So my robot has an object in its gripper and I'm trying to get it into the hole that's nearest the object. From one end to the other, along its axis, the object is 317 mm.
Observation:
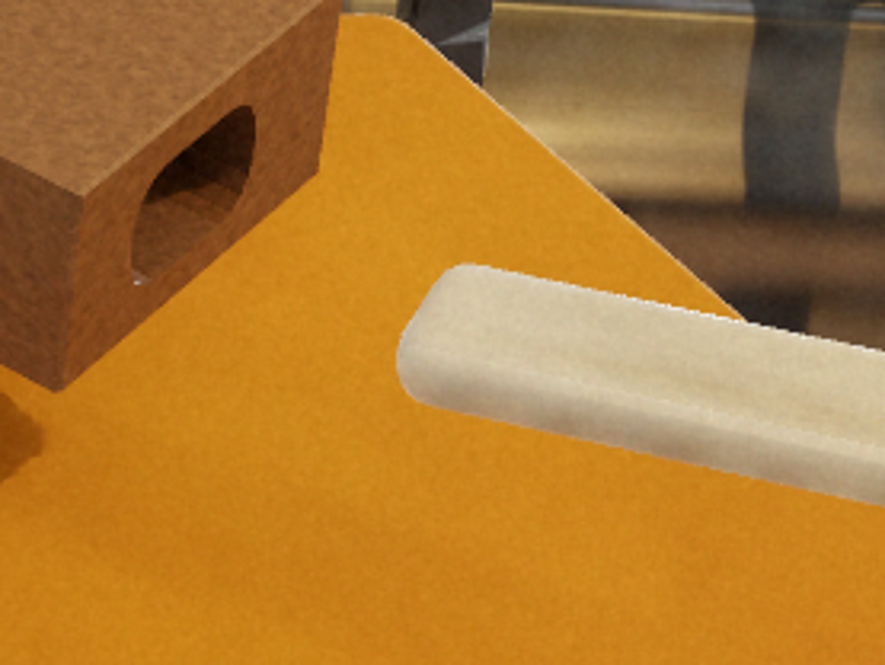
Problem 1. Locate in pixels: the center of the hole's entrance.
(193, 194)
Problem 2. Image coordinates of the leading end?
(415, 326)
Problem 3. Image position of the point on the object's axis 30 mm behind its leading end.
(739, 400)
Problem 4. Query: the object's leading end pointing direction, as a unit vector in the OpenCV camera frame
[-0.94, -0.21, 0.28]
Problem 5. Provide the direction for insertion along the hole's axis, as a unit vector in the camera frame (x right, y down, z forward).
[-0.84, -0.41, 0.36]
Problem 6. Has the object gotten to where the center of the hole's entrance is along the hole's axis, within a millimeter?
no
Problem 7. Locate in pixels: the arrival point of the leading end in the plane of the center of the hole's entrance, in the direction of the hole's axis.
(158, 198)
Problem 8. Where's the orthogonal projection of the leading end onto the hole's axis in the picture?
(448, 321)
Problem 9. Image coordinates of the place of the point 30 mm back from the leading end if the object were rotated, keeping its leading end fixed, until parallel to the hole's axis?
(706, 471)
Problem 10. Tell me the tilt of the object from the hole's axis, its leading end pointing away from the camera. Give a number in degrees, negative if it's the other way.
-4
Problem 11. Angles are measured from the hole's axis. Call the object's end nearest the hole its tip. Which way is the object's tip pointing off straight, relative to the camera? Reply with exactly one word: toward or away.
toward
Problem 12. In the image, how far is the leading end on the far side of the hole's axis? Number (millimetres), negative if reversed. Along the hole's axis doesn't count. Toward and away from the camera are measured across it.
-7.0
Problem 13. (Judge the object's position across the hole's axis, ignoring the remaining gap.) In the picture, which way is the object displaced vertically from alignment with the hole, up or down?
Down
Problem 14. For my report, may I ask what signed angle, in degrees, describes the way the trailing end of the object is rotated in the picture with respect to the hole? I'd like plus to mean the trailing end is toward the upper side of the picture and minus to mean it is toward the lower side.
+13°
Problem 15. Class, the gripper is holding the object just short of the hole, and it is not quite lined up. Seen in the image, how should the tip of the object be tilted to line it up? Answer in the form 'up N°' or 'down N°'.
up 13°
